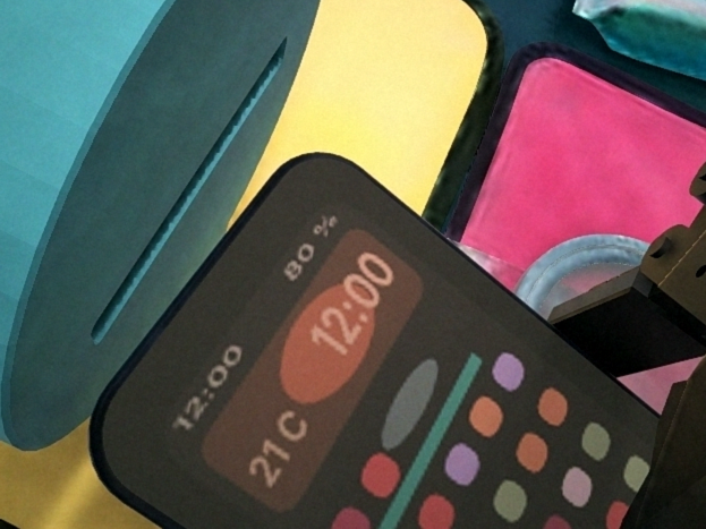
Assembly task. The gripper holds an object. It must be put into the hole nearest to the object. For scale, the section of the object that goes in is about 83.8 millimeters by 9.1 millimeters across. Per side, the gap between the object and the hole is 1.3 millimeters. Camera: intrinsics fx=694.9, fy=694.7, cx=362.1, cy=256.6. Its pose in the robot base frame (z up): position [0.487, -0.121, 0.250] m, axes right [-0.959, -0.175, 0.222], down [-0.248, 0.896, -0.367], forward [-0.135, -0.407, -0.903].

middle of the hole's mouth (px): (200, 176)
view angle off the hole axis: 77°
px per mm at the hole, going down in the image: 4.4
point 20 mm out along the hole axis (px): (279, 217)
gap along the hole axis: 12.0 mm
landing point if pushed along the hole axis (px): (140, 245)

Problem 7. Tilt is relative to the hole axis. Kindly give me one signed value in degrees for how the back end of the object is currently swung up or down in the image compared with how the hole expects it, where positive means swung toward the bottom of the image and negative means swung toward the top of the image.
+10°

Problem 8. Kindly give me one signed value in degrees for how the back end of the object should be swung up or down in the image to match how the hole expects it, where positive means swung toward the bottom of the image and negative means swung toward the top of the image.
-10°

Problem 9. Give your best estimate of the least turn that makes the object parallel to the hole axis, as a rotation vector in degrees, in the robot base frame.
[3, 12, 6]

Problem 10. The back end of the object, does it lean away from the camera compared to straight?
Yes

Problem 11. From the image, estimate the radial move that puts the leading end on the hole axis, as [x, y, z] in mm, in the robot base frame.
[-5.8, -23.4, -9.9]

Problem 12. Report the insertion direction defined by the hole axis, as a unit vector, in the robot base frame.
[0.97, -0.24, 0.00]

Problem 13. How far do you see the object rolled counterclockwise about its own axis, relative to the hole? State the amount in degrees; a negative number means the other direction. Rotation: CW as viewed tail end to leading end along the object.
1

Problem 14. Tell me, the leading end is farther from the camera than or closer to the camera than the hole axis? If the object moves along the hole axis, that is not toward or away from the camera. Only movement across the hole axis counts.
closer

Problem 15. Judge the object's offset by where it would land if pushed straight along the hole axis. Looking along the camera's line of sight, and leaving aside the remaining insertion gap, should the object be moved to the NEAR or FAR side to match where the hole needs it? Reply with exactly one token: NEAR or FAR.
FAR

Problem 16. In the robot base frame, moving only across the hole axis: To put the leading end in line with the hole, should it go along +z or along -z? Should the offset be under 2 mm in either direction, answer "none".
-z
